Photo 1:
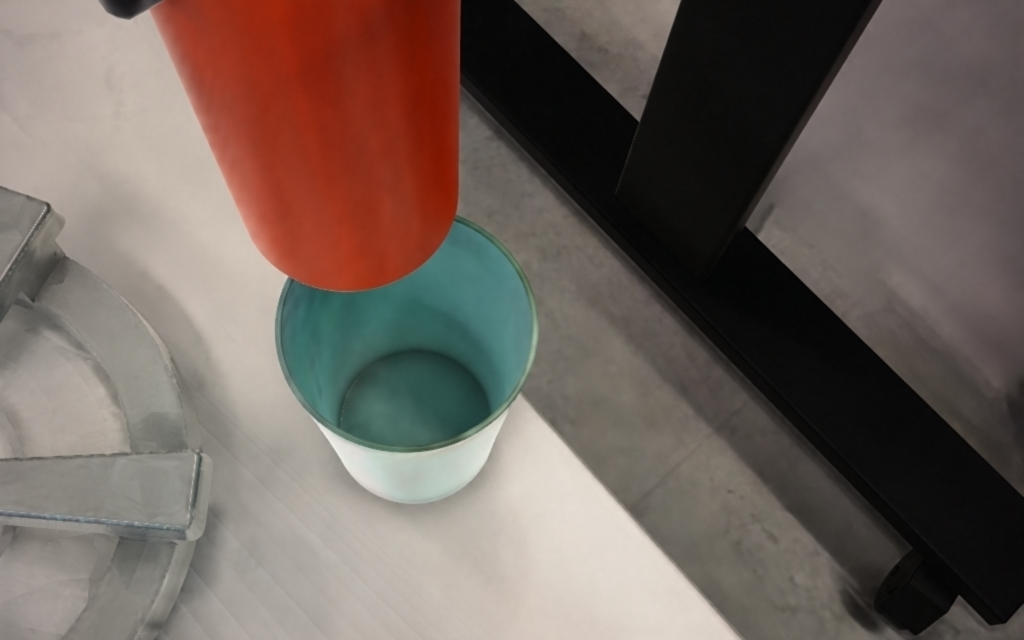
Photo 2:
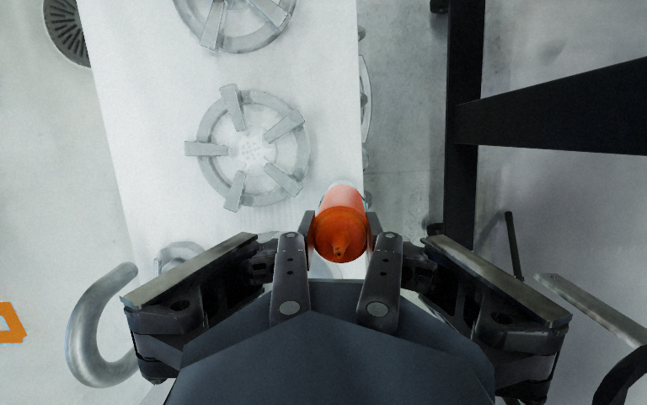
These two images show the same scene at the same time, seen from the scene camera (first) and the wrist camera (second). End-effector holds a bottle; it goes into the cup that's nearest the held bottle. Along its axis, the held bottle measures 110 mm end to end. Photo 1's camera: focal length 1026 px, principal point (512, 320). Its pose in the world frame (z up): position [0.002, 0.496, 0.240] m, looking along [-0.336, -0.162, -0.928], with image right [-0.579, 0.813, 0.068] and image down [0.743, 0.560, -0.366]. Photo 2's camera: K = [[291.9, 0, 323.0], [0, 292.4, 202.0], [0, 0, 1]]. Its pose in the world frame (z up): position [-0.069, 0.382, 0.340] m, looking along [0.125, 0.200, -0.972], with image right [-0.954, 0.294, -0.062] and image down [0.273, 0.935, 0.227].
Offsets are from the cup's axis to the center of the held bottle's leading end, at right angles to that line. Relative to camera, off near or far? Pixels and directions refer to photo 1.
Far
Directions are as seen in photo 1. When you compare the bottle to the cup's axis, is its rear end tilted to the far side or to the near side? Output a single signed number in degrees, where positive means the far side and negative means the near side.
0
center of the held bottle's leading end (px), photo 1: (351, 195)
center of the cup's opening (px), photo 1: (407, 323)
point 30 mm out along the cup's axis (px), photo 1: (402, 251)
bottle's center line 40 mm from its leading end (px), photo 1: (319, 39)
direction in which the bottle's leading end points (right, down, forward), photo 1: [-0.05, 0.36, 0.93]
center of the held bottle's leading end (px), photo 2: (342, 203)
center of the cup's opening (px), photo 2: (342, 211)
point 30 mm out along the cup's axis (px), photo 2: (342, 220)
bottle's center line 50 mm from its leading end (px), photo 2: (341, 219)
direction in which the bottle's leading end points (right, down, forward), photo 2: [0.08, -0.22, 0.97]
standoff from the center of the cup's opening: 26.7 mm
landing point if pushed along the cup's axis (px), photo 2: (342, 196)
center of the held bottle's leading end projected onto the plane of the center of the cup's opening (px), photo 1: (362, 265)
